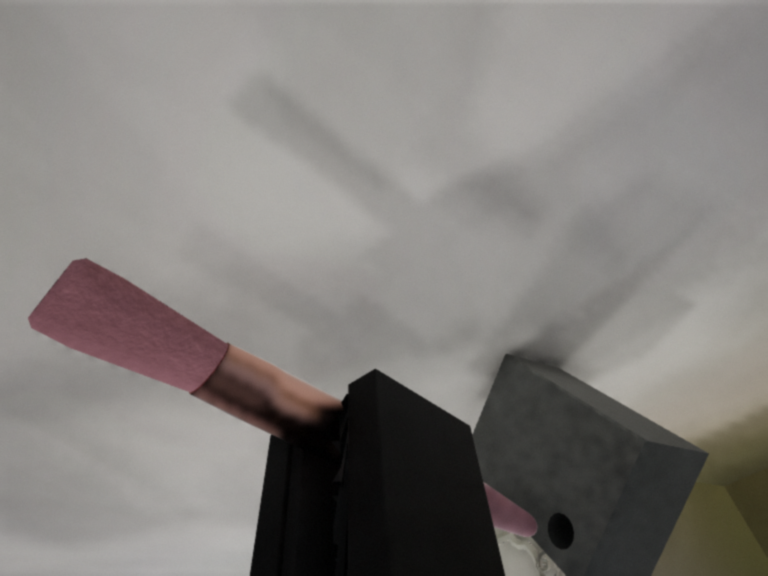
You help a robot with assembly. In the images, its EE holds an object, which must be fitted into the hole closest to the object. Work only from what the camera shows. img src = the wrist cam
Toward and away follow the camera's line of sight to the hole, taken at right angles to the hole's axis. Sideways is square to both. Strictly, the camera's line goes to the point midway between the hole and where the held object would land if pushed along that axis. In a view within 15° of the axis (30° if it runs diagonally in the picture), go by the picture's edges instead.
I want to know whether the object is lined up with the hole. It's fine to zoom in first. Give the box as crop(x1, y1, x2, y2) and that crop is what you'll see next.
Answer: crop(480, 446, 610, 576)
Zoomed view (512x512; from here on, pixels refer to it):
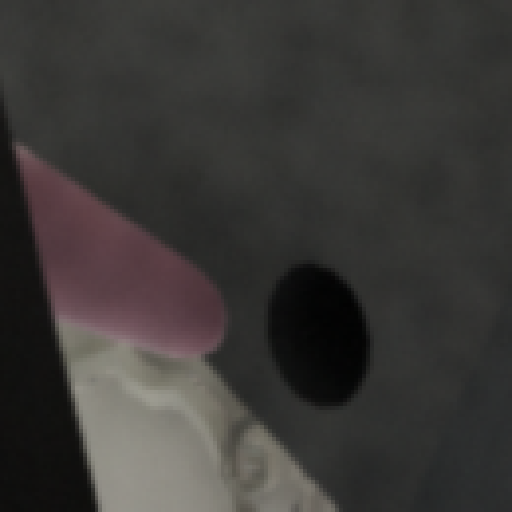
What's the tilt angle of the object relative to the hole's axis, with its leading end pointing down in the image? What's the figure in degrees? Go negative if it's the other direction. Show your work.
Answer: Leading end at (202, 321)
10 mm back along its center line: (121, 281)
If it were straight, that would be at (87, 313)
The difference has a component of 34.5 px up in the image
At about 17.68 px/mm, that's 34.5 / 17.68 = 2.0 mm
Its back end leans asin(2.0 / 10) = 12° that way, so its leading end points down in the image
=> 12
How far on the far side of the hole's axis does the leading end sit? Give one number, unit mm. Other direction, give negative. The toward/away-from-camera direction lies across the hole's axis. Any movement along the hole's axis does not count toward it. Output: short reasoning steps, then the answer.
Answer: Leading end at (202, 321), hole at (316, 334)
Gap along the axis ≈ 11.0 mm
Pushed straight in, it lands at (320, 329)
Its miss has a component of 3.9 px closer to the camera
Scale that way ≈ 11.71 px/mm
Offset = 3.9 / 11.71 = 0.3 mm
=> -0.3
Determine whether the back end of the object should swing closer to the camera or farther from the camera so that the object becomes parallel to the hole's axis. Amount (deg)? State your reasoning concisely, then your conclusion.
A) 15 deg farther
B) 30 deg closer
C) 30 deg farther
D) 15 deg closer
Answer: Leading end at (202, 321)
10 mm back along its center line: (121, 281)
If it were straight, that would be at (87, 313)
The difference has a component of 29.3 px closer to the camera
At about 11.21 px/mm, that's 29.3 / 11.21 = 2.6 mm
Its back end leans asin(2.6 / 10) = 15° that way, so its leading end points farther from the camera
=> A
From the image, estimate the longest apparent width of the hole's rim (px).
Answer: 147 px
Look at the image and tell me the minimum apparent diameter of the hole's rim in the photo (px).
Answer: 99 px
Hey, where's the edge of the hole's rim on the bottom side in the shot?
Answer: (323, 408)
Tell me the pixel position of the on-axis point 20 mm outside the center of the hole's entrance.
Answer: (96, 320)
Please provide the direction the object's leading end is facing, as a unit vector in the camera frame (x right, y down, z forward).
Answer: [0.67, 0.52, 0.53]
